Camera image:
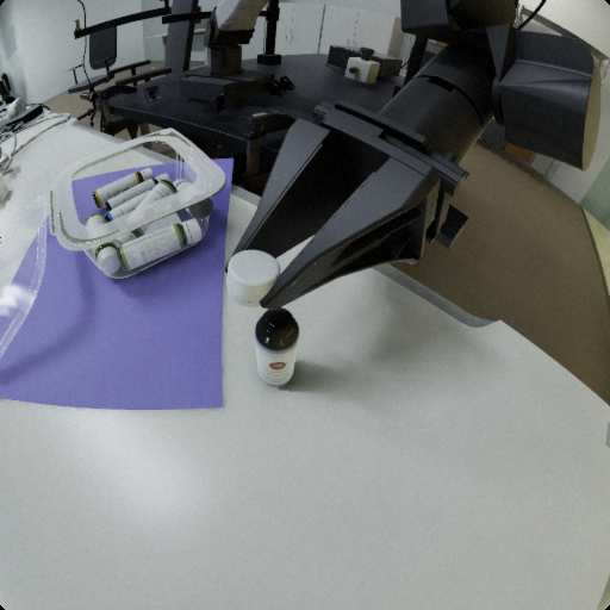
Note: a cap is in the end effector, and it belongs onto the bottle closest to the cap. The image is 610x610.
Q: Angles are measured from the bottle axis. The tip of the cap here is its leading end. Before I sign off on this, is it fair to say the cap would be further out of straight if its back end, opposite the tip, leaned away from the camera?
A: Yes
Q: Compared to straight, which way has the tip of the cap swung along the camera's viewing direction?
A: Toward the camera
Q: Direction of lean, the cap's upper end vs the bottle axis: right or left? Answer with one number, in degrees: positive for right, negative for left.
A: +8.3
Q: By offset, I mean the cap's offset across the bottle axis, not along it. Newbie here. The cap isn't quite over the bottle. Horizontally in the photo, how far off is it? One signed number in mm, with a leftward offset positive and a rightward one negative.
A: +12 mm
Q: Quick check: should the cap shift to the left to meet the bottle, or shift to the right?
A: It should shift to the right.
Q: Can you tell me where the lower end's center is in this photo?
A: (251, 288)
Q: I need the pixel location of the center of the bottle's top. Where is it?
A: (277, 320)
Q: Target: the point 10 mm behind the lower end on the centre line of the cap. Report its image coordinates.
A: (253, 271)
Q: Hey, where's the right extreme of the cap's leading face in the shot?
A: (275, 291)
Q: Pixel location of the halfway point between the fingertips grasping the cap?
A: (247, 289)
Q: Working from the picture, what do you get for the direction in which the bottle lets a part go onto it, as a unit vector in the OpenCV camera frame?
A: [-0.10, 0.56, 0.82]
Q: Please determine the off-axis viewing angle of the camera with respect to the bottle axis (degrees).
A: 31.3 deg
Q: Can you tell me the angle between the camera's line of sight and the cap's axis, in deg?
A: 44.2 deg
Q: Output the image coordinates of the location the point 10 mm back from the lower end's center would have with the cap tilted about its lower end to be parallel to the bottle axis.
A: (250, 273)
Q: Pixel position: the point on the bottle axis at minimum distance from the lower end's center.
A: (279, 291)
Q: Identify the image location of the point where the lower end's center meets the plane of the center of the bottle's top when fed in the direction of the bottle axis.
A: (253, 318)
